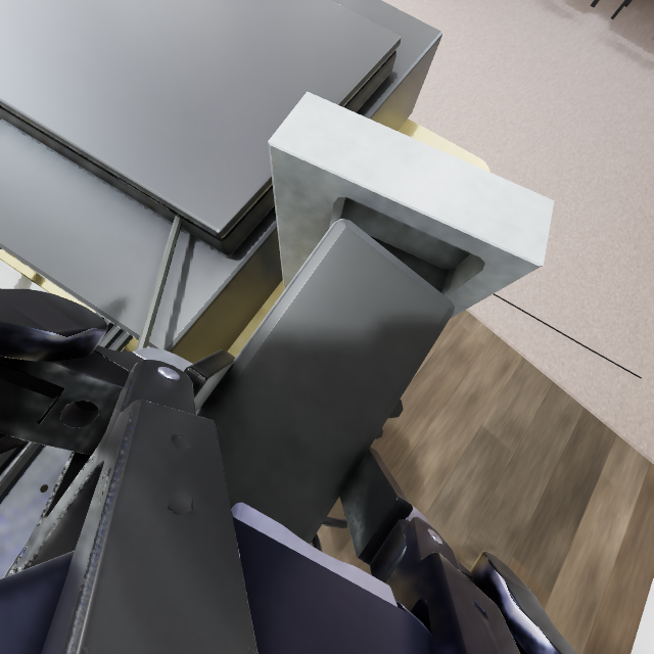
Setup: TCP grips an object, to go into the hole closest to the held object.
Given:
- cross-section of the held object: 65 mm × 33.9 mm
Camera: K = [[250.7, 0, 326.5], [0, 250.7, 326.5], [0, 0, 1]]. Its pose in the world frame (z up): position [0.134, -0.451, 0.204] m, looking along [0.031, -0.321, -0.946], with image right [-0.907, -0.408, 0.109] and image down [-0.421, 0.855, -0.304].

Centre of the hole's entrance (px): (395, 254)
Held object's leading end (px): (388, 268)
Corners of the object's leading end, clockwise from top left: (345, 212), (459, 303), (420, 309), (330, 239)
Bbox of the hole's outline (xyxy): [325, 192, 492, 300]
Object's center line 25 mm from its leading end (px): (360, 311)
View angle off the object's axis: 65°
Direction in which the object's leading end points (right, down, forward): [0.56, -0.82, 0.11]
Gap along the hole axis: 0.66 cm
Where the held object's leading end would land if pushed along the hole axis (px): (393, 258)
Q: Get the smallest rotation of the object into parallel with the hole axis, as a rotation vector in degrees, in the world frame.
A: [12, 0, 9]
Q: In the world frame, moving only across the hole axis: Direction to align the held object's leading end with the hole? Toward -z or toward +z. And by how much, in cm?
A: 0.31 cm +z
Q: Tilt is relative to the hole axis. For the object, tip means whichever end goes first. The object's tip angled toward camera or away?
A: toward
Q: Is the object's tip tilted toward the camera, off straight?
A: Yes.
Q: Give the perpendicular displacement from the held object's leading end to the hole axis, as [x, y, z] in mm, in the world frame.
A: [0.0, 0.0, 3.1]
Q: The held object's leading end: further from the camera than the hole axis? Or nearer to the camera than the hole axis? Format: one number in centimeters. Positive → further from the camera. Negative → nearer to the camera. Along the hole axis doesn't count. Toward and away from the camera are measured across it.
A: 0.30
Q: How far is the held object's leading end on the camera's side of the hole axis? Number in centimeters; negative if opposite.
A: -0.30
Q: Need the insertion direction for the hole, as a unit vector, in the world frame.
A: [0.00, -1.00, 0.00]
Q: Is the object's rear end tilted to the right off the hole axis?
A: No
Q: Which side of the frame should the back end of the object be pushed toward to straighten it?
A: Right
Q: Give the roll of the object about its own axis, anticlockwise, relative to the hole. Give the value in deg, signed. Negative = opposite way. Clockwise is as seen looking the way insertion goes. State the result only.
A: -11
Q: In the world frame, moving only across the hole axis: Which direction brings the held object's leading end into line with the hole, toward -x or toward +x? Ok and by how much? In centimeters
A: 0.00 cm
